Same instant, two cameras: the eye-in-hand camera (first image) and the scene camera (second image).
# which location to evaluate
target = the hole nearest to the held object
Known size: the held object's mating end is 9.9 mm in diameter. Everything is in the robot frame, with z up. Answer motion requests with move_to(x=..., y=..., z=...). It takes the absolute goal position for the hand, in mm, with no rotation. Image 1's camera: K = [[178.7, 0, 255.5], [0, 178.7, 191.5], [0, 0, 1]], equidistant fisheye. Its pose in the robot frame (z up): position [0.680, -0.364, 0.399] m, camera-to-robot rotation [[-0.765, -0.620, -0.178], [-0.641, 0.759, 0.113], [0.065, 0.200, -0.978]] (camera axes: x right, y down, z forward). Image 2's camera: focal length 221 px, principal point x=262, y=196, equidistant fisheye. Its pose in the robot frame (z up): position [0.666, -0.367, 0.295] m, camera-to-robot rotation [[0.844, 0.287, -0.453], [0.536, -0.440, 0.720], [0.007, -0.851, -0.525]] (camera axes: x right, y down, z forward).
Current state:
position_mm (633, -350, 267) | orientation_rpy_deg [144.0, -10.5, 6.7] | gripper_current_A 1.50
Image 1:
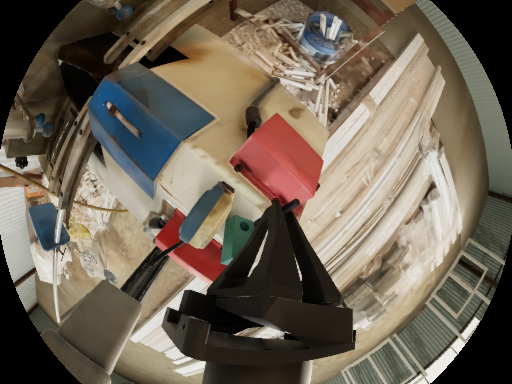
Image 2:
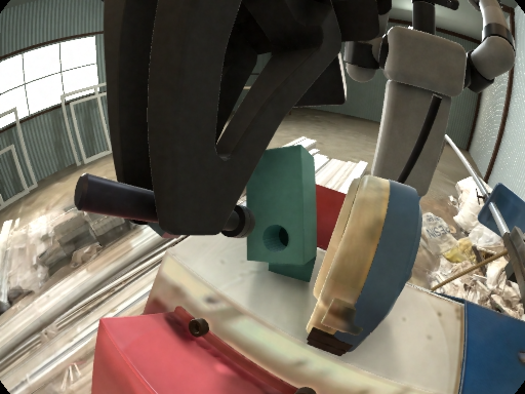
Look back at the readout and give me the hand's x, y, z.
(633, -350, 267)
